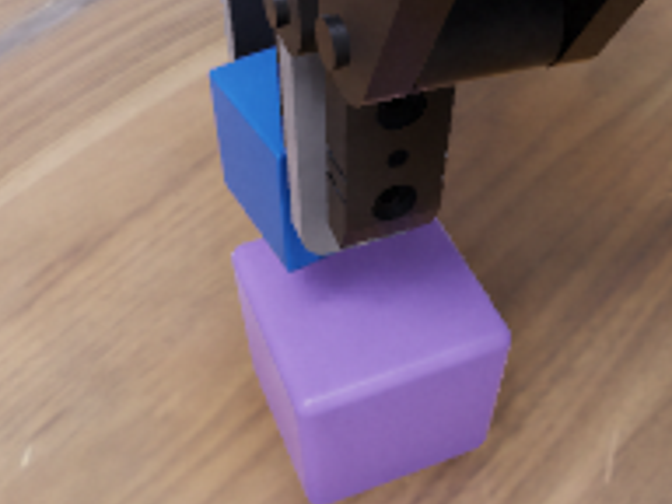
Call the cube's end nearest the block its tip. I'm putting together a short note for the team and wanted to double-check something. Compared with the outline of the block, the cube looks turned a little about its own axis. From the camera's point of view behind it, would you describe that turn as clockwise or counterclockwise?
Counterclockwise

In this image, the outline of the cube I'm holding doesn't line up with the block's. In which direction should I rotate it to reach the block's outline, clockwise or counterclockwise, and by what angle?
Clockwise, 9°.

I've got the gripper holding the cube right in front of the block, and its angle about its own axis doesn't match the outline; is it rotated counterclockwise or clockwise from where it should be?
It's rotated 9° counterclockwise from where it should be.

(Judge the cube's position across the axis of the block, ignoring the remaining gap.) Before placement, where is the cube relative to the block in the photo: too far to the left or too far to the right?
It's too far to the left.

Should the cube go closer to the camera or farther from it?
Closer

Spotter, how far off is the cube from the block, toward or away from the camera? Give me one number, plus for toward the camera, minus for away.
-5.5 mm
